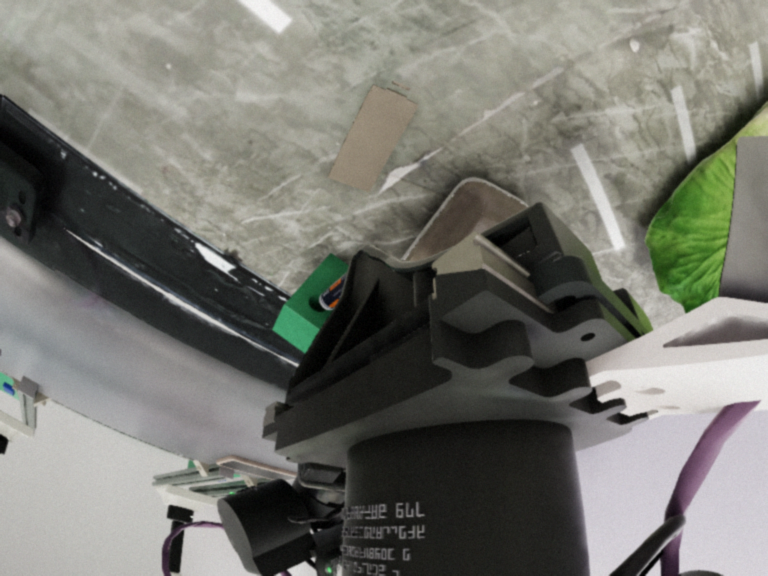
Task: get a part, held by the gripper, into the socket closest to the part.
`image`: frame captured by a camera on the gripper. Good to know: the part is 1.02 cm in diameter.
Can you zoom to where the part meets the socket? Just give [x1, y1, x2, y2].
[290, 250, 390, 350]
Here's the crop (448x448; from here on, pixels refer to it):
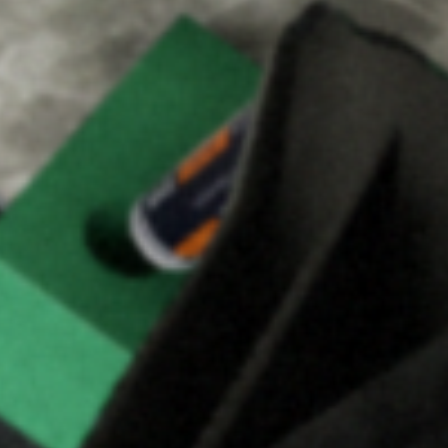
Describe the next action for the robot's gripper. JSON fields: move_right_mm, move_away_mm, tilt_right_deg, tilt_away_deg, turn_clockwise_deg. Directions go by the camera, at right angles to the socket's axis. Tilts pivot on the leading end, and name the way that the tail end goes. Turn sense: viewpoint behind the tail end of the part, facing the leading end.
{"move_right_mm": -3.5, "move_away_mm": -2.0, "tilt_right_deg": -12, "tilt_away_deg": 3, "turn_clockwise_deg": 0}
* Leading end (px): (165, 232)
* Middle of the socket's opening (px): (126, 239)
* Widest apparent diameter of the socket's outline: 91 px
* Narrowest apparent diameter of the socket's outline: 69 px
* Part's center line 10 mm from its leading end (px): (209, 196)
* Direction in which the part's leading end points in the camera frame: [-0.61, 0.43, 0.66]
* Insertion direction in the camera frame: [-0.46, 0.59, 0.66]
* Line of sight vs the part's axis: 40 degrees
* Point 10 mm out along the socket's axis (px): (155, 190)
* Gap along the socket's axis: 2.6 mm
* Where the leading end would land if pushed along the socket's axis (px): (157, 244)
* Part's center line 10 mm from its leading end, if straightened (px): (196, 182)
